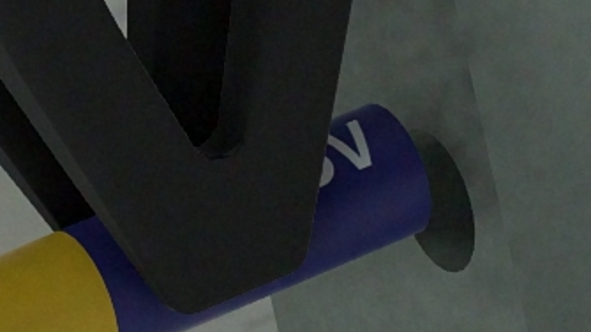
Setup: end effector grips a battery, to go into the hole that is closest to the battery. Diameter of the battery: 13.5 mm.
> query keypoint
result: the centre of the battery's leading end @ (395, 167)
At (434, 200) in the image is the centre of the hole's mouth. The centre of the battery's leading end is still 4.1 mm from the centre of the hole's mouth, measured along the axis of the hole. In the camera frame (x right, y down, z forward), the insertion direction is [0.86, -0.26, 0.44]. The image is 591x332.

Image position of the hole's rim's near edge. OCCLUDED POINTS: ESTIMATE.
(467, 190)

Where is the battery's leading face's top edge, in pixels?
(369, 102)

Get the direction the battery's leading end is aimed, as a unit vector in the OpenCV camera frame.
[0.84, -0.33, 0.42]

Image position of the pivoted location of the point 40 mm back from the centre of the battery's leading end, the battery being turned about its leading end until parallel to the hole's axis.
(35, 286)

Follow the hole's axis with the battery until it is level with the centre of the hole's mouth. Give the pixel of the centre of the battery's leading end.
(430, 155)

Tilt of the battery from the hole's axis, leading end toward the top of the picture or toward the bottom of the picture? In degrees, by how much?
Up, 3.9°

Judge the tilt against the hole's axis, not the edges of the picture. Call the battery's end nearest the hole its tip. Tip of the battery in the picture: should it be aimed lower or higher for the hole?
lower

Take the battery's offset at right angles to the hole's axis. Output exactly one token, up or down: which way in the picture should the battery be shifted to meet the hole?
down

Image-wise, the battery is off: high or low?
High

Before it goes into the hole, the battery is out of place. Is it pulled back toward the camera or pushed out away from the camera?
Pulled back

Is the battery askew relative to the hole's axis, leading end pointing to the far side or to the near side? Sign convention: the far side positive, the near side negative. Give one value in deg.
-1.1
